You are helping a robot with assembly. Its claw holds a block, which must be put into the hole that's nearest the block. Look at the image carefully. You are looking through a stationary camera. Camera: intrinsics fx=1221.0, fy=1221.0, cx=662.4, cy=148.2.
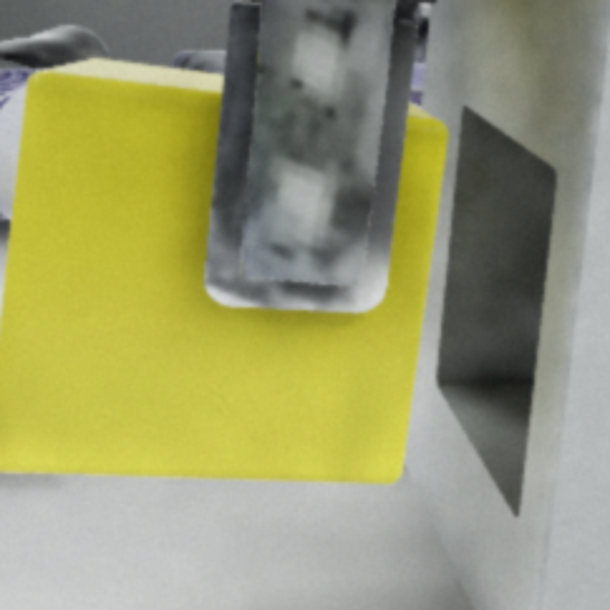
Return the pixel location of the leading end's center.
[406, 270]
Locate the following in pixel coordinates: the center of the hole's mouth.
[487, 292]
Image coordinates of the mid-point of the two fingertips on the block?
[289, 266]
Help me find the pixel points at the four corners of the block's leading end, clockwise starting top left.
[410, 99], [452, 122], [402, 489], [372, 382]
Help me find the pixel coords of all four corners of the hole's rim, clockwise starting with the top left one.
[462, 103], [558, 170], [518, 522], [435, 383]
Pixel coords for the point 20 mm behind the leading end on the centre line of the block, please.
[267, 258]
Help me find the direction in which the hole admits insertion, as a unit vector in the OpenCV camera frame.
[0.91, 0.04, 0.41]
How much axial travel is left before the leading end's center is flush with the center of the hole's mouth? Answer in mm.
12.9 mm
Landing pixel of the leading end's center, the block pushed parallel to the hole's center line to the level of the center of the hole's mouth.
[490, 270]
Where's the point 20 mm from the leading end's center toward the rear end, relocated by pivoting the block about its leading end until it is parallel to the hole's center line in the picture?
[267, 269]
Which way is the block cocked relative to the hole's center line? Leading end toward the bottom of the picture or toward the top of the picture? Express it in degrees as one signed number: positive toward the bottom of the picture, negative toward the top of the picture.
5
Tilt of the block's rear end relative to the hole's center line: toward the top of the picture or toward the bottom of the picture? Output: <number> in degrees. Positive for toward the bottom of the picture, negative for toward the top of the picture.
-5
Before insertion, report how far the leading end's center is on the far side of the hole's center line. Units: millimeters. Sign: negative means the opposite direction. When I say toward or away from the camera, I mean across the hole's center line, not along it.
-1.2
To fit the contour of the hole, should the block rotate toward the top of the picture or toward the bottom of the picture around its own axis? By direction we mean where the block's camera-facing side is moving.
down
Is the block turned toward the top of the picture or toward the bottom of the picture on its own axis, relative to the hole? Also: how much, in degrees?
6° up
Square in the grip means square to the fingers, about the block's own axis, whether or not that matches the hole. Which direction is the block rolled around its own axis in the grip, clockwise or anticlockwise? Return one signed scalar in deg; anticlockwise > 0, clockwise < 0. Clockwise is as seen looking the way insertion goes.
3
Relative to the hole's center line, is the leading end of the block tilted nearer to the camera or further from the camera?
nearer
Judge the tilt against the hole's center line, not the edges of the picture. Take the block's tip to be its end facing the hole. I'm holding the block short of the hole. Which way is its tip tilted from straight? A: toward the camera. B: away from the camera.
A
